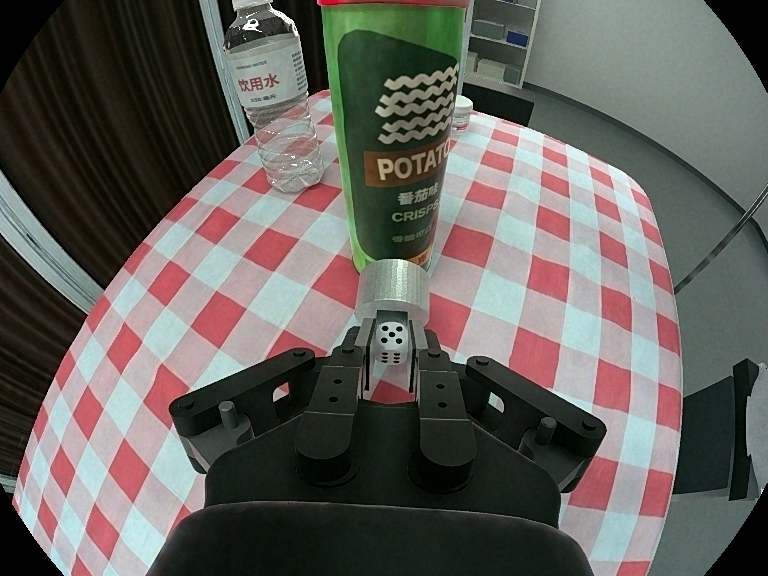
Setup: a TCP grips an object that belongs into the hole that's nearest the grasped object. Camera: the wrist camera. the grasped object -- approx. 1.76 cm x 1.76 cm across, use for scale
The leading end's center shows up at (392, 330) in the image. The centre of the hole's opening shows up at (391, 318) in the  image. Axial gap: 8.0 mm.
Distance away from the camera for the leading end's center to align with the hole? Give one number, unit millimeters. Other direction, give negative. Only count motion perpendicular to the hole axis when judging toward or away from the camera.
2

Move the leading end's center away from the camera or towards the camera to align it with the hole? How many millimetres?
away, 2 mm

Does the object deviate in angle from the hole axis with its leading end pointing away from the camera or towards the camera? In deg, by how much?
away, 10 deg

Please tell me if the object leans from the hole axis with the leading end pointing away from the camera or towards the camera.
away

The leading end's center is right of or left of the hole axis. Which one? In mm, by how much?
right, 1 mm

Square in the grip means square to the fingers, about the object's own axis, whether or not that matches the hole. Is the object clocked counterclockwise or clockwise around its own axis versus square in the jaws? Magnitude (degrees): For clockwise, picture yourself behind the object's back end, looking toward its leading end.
0 deg

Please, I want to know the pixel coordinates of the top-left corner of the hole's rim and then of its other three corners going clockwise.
(374, 309), (409, 311), (407, 326), (375, 324)

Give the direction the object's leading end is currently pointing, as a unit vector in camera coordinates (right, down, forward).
[0.06, -0.74, 0.67]

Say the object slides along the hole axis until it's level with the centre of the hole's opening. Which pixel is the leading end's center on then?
(393, 317)

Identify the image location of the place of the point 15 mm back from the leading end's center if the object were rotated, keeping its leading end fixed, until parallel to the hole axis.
(390, 355)
